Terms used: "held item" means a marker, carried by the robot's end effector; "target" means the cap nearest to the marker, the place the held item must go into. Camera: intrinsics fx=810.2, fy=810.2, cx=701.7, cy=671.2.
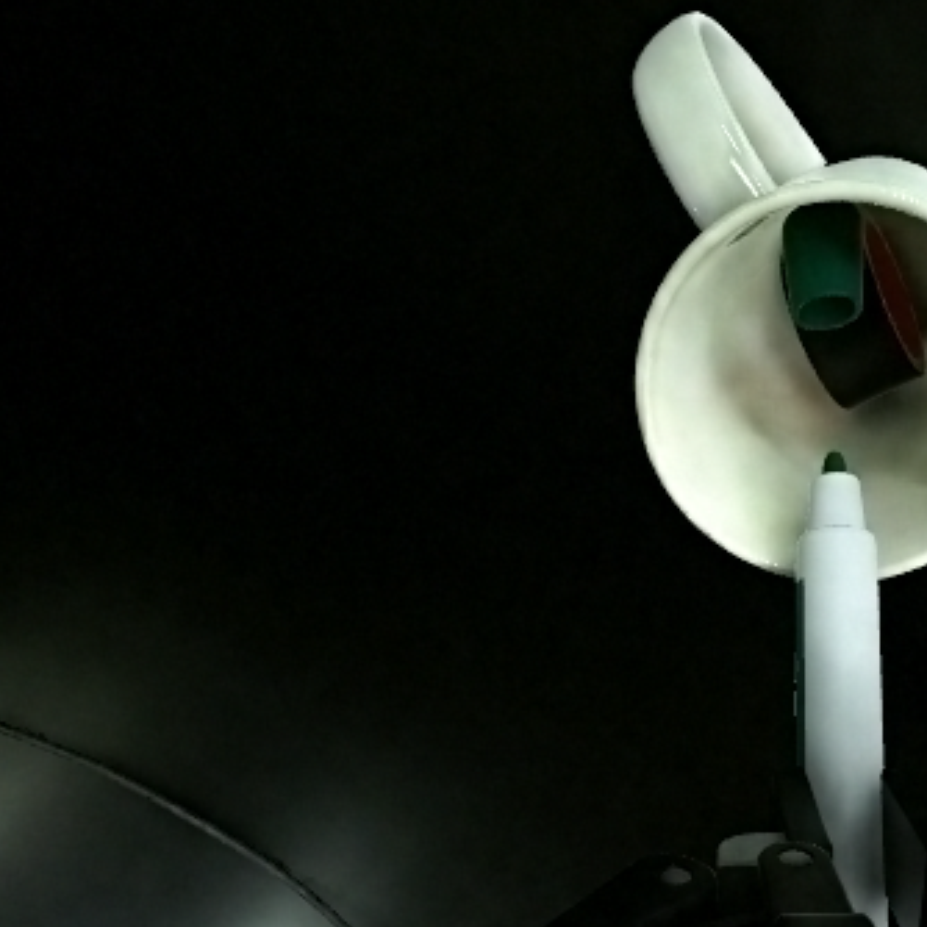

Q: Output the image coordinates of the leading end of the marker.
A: [834, 453]

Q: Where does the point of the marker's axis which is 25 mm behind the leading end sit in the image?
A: [835, 557]

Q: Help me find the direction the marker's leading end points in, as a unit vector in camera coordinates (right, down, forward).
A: [0.02, -0.98, 0.22]

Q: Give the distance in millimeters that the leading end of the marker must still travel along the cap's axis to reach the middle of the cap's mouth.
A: 35.1 mm

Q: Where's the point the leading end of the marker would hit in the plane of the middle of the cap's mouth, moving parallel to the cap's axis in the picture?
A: [829, 310]

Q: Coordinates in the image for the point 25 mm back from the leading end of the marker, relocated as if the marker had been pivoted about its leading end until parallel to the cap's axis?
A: [837, 560]

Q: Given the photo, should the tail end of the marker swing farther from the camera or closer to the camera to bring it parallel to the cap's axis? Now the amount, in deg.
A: 5 degrees farther

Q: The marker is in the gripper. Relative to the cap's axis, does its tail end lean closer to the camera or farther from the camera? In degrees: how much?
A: 5 degrees closer
